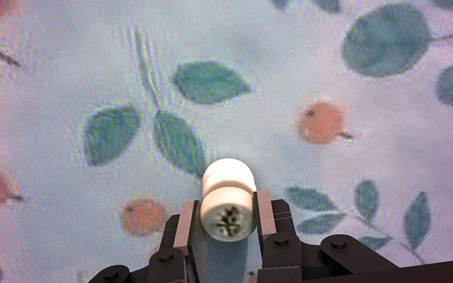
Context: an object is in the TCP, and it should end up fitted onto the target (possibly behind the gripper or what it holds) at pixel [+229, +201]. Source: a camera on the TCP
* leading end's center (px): [228, 206]
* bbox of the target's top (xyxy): [202, 178, 256, 223]
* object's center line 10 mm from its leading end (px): [229, 222]
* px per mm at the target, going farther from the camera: 1.9
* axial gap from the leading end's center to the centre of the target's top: 3.8 mm
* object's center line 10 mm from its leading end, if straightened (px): [229, 220]
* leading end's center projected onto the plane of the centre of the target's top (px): [228, 202]
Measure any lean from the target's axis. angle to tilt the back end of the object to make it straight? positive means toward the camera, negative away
+8°
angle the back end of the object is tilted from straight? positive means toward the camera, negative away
-8°
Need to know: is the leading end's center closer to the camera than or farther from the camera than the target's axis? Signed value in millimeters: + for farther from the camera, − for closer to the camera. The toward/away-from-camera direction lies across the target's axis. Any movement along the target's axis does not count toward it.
+0.2
